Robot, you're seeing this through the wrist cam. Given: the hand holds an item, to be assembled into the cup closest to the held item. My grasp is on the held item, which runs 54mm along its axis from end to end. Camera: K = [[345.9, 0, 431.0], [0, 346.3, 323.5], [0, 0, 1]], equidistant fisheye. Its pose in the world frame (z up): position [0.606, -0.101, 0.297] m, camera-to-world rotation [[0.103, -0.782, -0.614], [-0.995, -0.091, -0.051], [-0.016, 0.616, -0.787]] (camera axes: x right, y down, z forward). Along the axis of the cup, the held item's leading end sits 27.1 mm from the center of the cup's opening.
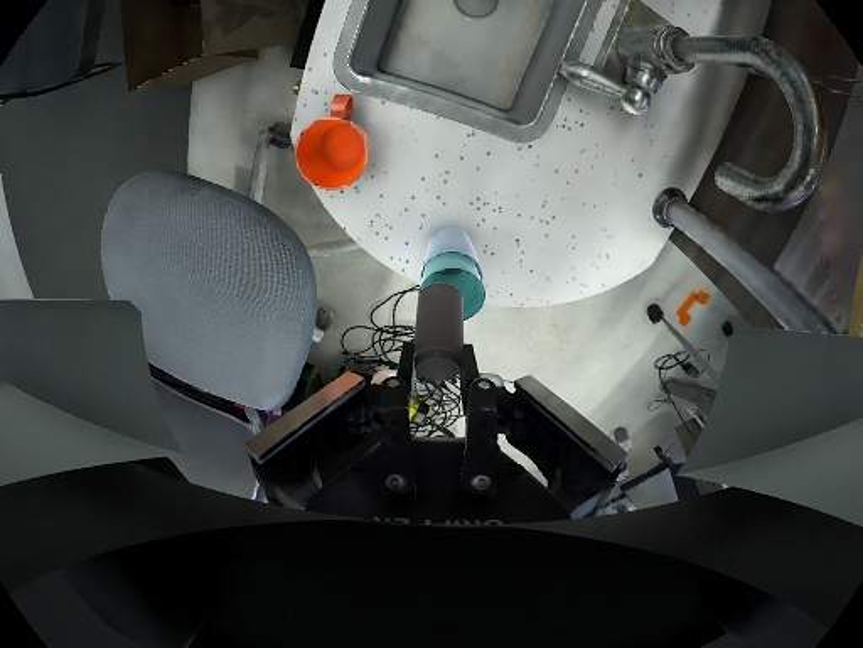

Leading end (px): [440, 295]
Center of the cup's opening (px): [452, 297]
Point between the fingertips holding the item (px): [437, 355]
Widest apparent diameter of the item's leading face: 40 px
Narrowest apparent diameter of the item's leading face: 28 px
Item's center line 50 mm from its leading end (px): [438, 363]
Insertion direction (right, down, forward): [0.02, -0.62, 0.79]
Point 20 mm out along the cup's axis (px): [452, 313]
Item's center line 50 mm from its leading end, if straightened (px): [441, 349]
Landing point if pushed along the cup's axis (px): [440, 273]

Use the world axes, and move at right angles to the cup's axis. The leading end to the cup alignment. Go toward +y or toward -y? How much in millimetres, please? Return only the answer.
-y, 10 mm

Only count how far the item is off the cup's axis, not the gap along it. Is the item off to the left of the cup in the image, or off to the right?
It's off to the left.

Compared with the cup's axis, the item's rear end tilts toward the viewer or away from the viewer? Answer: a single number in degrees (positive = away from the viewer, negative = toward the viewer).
13

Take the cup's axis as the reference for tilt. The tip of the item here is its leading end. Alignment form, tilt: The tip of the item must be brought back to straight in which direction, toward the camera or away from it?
The tip must be brought back 13° away from the camera.

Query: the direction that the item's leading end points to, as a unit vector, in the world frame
[0.23, -0.01, -0.97]

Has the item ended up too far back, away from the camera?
No

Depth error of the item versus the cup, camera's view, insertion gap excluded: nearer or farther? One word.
nearer

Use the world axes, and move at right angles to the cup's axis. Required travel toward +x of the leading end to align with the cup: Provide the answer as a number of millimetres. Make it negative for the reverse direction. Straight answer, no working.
-18

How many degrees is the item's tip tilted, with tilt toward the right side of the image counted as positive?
2°

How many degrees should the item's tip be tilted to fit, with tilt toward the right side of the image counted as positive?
-2°

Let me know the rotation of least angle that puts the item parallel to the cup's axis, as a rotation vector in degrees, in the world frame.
[0, 13, 0]
